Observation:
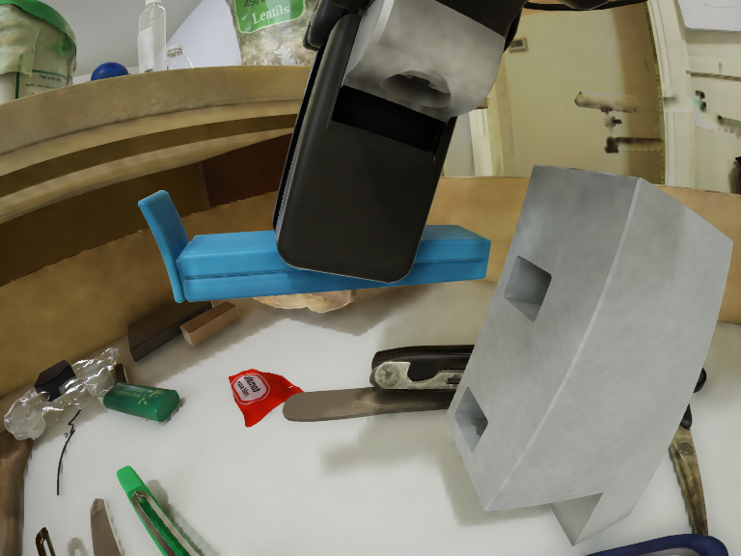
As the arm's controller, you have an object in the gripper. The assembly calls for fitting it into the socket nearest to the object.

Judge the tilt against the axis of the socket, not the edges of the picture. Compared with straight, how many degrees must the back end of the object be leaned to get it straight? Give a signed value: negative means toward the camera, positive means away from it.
+8°
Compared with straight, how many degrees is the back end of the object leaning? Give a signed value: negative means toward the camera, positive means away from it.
-8°
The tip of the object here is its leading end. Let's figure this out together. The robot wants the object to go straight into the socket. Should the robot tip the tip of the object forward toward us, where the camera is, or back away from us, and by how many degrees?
Forward toward us, 8 degrees.
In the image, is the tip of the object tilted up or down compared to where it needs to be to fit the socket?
up
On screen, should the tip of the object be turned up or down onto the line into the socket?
down
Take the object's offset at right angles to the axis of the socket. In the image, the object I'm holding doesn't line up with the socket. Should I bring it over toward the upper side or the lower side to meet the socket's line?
lower
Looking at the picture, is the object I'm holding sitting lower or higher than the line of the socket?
higher
